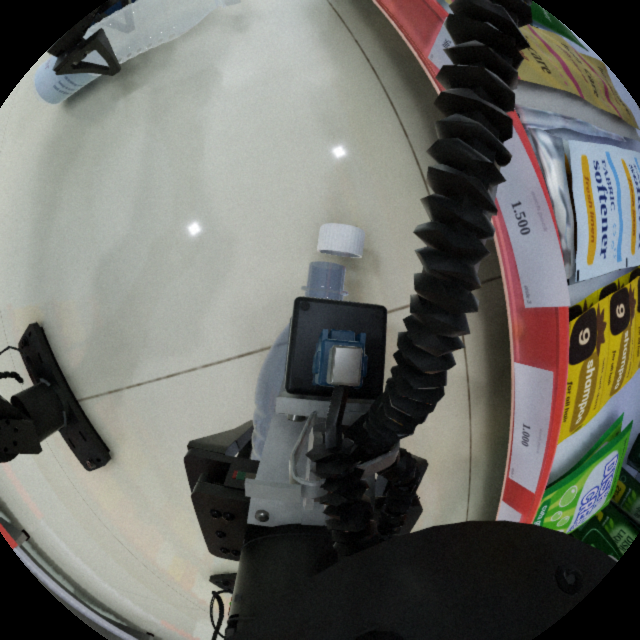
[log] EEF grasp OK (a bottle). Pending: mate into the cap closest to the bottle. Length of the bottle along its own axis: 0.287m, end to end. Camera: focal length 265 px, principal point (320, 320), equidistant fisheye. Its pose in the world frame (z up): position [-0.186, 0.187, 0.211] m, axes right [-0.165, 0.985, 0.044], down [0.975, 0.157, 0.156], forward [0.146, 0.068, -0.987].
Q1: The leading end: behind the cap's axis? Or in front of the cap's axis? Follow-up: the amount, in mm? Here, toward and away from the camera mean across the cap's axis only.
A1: Hard to tell from this view: somewhere between 5.0 mm in front and 19.0 mm behind. I'd look again from closer, or from another side.
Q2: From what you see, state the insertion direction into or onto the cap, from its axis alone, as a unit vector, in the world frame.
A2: [-1.00, -0.03, 0.00]
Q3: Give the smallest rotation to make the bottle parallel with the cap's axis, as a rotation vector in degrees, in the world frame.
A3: [0, 9, -1]
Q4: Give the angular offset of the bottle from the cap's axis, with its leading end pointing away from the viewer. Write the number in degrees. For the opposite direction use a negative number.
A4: 9
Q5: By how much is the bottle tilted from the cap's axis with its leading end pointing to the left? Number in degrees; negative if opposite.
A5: 1
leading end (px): (327, 265)
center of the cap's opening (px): (339, 253)
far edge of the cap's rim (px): (338, 255)
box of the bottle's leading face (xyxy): [309, 261, 345, 270]
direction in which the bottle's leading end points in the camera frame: [0.12, -0.99, 0.00]
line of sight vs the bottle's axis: 78°
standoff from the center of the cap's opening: 8.7 mm
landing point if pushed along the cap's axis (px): (329, 253)
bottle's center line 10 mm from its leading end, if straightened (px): (325, 280)
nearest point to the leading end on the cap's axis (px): (337, 266)
